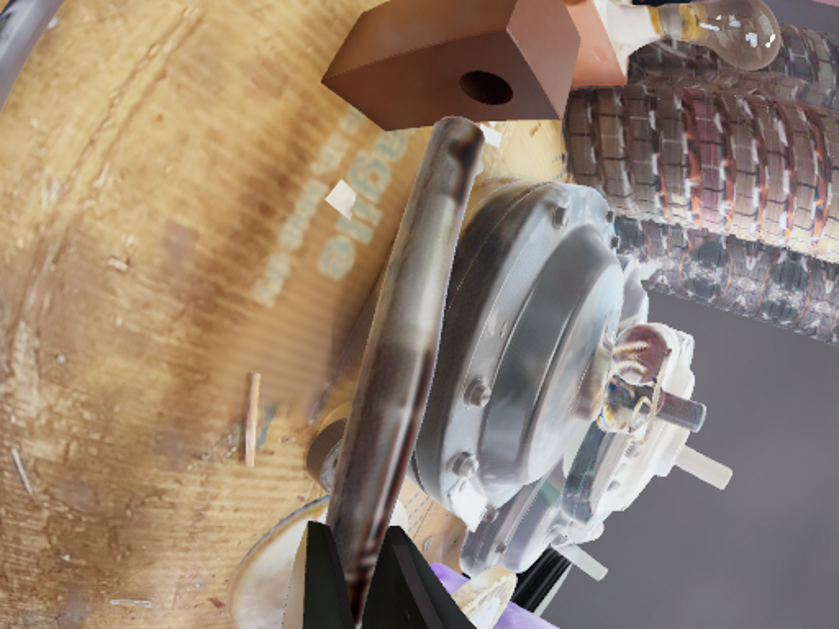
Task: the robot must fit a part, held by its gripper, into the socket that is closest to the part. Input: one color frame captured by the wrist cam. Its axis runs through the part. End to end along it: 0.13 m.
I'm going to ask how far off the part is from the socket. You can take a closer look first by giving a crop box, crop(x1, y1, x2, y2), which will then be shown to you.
crop(240, 0, 590, 350)
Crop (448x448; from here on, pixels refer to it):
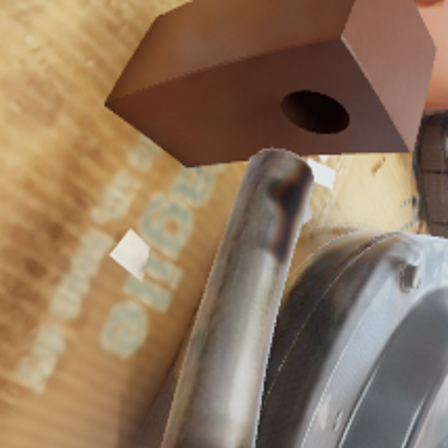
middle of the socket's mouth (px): (315, 113)
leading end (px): (282, 164)
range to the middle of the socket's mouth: 11.1 cm
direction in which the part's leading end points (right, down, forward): [0.24, -0.96, 0.18]
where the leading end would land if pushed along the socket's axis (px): (304, 107)

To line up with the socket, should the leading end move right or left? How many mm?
2.6 mm right

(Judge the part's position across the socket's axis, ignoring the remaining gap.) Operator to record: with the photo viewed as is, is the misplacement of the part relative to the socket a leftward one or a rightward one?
Leftward

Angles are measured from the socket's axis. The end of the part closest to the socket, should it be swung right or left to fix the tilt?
It should be swung right.

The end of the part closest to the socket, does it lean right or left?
It leans left.

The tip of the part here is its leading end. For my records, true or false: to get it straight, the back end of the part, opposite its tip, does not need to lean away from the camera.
False

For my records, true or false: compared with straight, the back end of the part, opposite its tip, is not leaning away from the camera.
True
